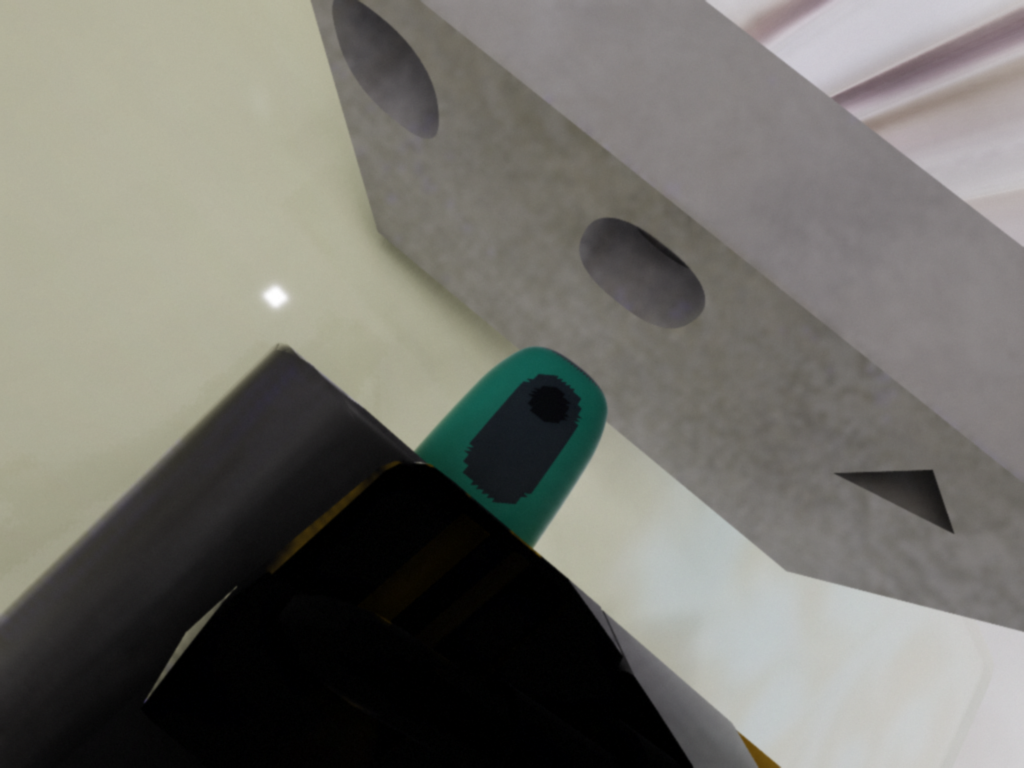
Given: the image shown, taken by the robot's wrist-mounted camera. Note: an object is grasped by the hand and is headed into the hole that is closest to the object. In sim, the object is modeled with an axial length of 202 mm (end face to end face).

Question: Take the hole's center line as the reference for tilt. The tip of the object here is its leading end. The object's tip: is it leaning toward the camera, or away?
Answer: away

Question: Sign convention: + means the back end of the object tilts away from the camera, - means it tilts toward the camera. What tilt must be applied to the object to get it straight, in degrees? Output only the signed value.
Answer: +2

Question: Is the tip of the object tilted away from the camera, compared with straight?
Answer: Yes

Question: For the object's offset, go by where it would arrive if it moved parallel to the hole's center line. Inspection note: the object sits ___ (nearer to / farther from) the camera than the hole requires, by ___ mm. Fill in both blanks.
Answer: Farther from, 2.3 mm

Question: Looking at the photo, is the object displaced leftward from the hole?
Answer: No
